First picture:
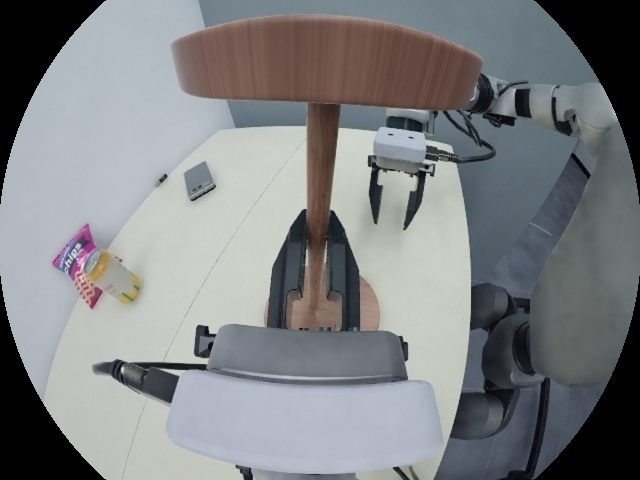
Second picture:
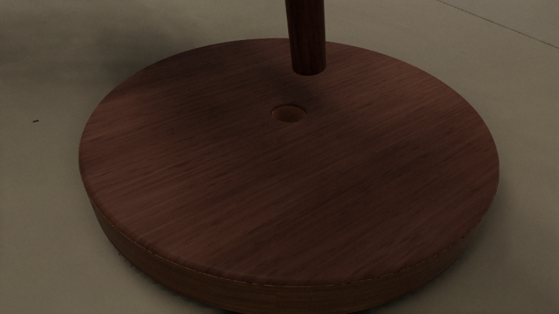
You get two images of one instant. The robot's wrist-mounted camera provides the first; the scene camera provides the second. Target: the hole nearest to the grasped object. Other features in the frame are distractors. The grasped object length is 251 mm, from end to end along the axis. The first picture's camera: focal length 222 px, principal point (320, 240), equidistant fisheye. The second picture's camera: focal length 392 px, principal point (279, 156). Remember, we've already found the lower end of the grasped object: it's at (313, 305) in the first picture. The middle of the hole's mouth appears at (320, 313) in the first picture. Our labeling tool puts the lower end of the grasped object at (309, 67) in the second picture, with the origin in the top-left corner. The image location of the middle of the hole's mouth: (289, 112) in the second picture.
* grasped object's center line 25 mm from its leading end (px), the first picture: (314, 299)
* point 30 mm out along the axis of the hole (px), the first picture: (317, 304)
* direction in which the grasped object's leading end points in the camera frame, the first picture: [-0.04, 0.56, 0.83]
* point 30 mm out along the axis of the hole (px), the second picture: (292, 33)
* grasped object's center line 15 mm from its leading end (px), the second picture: (306, 26)
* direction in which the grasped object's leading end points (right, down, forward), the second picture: [0.12, 0.73, 0.67]
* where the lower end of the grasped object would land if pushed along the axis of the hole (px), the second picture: (306, 109)
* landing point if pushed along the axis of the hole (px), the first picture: (315, 310)
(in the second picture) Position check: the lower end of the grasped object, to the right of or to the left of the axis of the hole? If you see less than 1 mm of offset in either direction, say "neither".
right
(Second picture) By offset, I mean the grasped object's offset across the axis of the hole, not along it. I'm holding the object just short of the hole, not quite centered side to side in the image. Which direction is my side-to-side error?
Rightward.
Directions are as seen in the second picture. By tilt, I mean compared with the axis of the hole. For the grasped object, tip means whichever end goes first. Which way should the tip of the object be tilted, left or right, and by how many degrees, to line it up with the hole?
Left, 7.9 degrees
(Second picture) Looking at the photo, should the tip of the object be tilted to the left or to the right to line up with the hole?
To the left.
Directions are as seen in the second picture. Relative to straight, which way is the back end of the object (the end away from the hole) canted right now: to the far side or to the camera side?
Camera side
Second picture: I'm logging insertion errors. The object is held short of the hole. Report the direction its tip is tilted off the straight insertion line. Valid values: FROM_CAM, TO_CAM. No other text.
FROM_CAM
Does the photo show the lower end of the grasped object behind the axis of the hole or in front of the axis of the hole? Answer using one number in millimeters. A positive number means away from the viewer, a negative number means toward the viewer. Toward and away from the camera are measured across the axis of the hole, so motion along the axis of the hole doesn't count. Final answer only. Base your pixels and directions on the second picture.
2.6
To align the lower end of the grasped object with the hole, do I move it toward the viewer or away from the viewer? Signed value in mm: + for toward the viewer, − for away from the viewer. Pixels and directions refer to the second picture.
2.6
